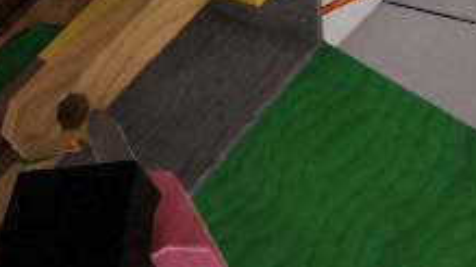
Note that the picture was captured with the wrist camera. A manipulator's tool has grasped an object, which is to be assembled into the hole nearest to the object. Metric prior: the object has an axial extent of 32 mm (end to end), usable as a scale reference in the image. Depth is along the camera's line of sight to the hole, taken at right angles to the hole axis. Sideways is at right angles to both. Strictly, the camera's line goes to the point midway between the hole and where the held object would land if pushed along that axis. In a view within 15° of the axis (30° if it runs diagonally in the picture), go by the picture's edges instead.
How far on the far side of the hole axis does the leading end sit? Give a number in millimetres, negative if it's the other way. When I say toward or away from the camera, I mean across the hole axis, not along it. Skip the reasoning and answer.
0.4

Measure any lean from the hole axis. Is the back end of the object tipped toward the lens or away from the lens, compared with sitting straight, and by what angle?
Toward the lens, 6°

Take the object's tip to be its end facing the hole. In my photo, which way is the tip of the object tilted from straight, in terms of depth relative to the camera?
Away from the camera

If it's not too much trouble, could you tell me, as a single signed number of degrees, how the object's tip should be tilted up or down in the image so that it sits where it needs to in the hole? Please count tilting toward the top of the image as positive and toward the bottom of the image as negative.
-22°

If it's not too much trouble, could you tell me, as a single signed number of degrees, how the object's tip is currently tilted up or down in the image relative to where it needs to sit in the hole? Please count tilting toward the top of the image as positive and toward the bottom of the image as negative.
+22°

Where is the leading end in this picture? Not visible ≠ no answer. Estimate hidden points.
(95, 113)

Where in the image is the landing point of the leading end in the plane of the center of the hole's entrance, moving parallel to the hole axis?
(80, 103)

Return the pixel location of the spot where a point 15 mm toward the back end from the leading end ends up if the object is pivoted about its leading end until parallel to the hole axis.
(158, 155)

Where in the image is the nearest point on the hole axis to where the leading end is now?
(88, 121)
